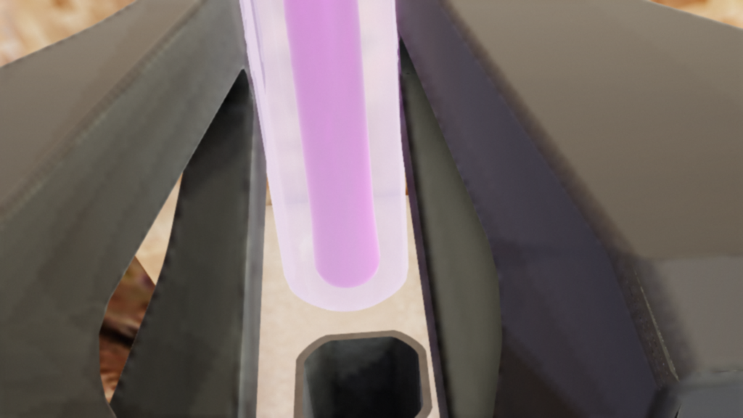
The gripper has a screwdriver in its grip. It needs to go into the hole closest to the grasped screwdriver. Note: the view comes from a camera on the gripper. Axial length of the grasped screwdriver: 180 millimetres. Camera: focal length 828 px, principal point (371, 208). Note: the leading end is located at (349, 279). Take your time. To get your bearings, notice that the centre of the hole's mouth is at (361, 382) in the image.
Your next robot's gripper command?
Move the screwdriver 4.9 mm towards the camera. Then guide it straight in.
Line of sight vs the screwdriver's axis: 47°
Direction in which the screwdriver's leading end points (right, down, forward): [0.06, 0.78, 0.63]
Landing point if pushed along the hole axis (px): (358, 357)
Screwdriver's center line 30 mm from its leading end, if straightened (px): (327, 90)
